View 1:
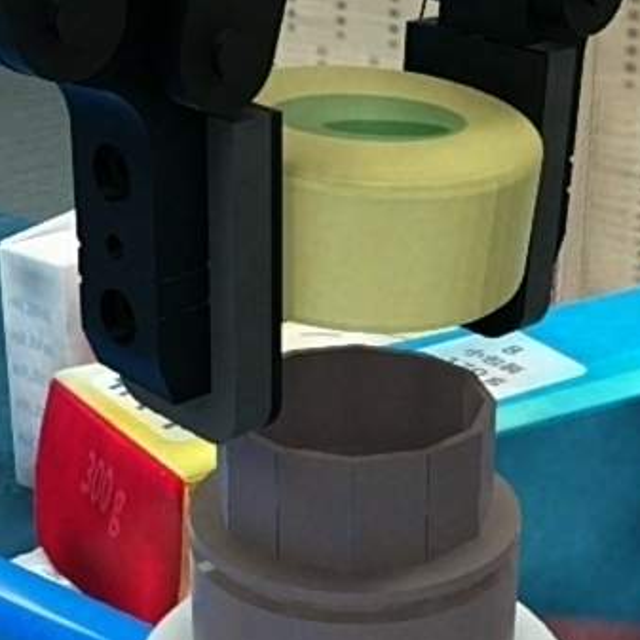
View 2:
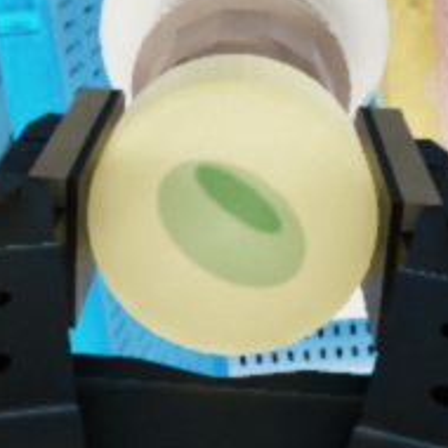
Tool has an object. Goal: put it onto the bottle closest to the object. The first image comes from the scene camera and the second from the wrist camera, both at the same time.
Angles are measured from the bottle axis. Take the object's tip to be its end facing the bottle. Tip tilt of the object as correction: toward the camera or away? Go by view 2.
As correction, the tip should be tilted 7° toward the camera.

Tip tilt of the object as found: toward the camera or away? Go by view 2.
As found, the tip is tilted 7° away from the camera.

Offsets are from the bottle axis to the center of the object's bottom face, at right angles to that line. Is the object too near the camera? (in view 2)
No
